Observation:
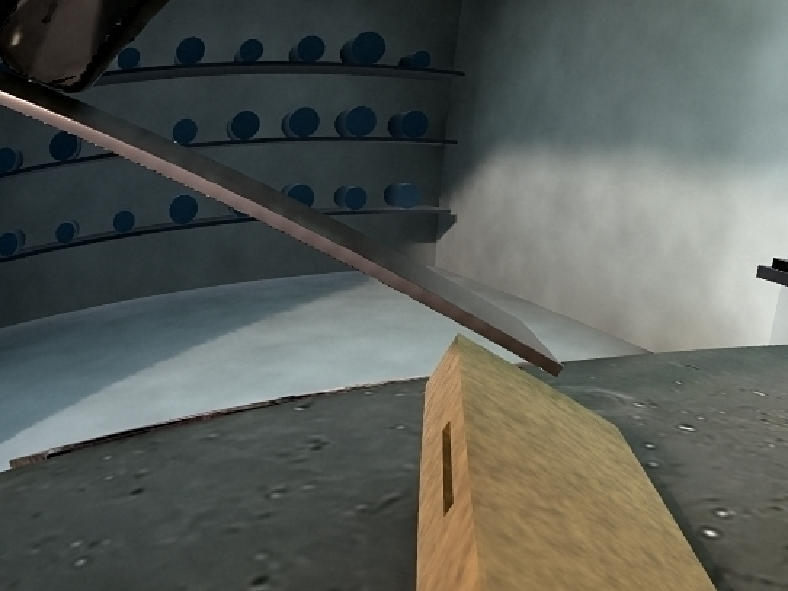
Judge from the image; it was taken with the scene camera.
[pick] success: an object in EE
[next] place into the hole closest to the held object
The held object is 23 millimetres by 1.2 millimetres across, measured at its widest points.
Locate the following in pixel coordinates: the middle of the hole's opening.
(447, 462)

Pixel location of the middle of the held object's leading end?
(537, 345)

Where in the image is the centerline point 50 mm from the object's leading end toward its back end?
(115, 131)

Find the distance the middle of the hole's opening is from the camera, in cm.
8.1 cm

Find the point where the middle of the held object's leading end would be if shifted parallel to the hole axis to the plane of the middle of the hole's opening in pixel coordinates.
(543, 349)

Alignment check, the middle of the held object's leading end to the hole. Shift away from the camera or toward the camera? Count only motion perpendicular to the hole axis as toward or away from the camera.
Away

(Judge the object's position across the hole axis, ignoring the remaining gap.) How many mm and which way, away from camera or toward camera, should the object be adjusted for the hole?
13.4 mm away from the camera.

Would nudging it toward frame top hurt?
Yes

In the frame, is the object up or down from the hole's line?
It's up from the line in the frame.

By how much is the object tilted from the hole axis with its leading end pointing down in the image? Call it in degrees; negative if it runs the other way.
-2
